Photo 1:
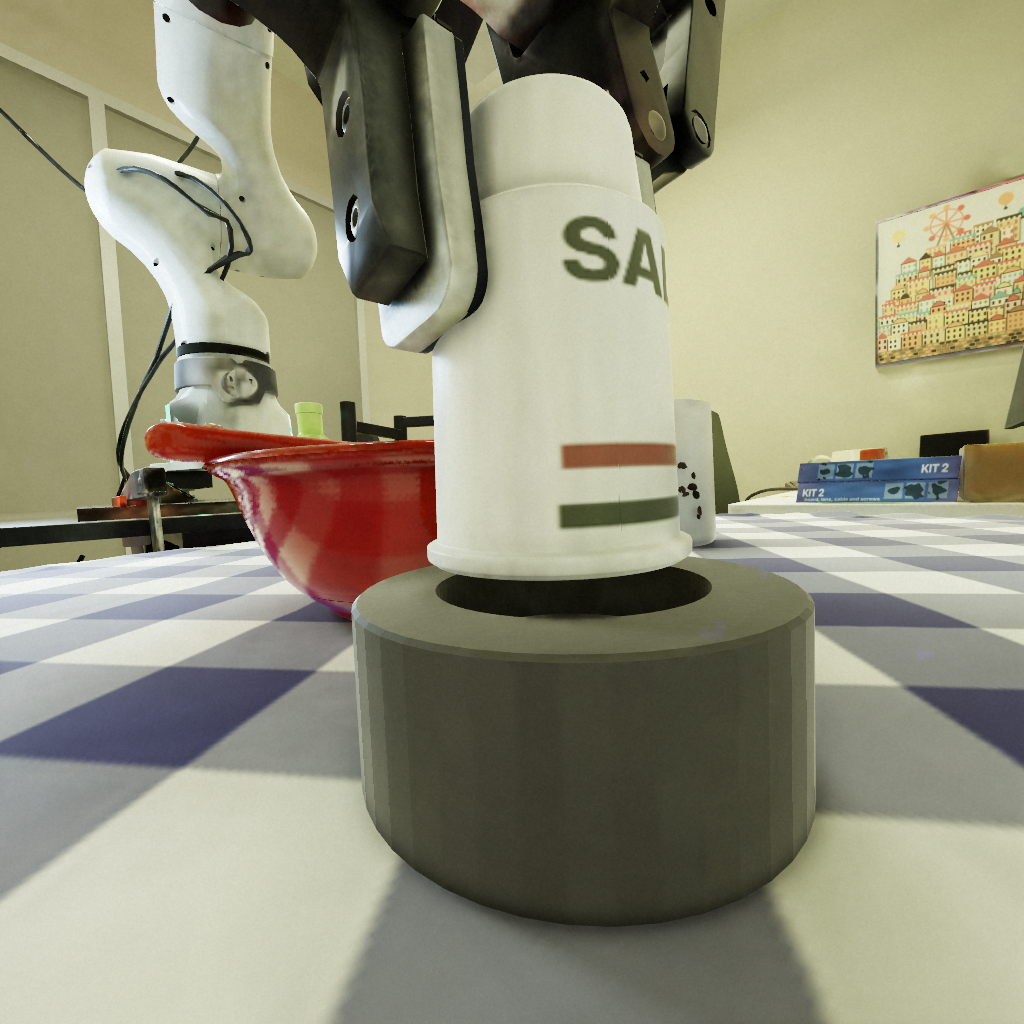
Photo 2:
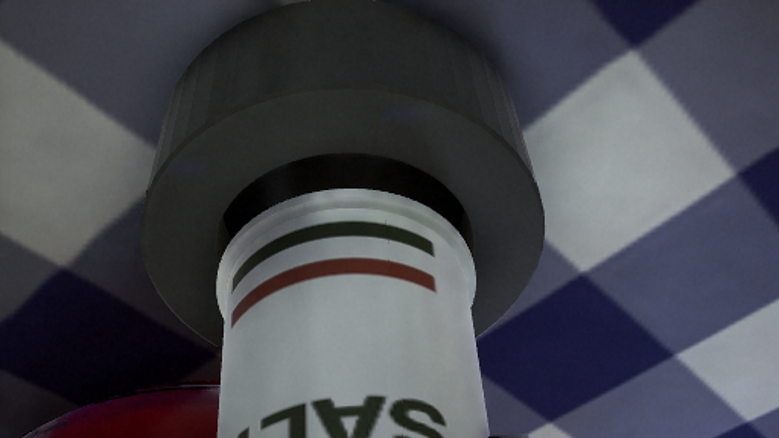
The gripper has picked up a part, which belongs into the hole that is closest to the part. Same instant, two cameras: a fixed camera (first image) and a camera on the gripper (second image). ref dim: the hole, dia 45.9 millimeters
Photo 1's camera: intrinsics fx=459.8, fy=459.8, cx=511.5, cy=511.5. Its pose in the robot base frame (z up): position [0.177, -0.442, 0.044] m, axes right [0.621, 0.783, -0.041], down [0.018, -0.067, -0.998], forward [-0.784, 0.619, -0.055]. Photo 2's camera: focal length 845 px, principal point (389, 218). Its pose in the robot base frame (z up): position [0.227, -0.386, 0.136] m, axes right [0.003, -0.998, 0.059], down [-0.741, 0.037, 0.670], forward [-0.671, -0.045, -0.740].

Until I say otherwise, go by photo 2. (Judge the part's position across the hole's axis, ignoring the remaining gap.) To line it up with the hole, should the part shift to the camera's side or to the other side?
the camera's side
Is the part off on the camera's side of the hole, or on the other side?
the other side
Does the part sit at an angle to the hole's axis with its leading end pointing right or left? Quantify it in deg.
Left, 1°
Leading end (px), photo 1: (556, 555)
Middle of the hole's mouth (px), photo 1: (568, 580)
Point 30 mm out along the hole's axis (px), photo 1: (562, 406)
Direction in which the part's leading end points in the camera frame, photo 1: [0.04, 1.00, 0.07]
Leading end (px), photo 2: (347, 282)
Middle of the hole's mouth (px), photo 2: (345, 254)
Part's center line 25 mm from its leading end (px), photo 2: (352, 398)
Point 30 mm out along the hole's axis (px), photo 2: (349, 392)
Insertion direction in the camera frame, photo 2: [-0.06, -0.67, 0.74]
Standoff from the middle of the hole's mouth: 4 mm
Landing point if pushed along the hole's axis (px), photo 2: (346, 265)
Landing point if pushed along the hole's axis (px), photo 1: (557, 578)
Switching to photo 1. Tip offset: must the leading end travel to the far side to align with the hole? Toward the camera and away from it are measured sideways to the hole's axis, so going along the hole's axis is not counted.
No
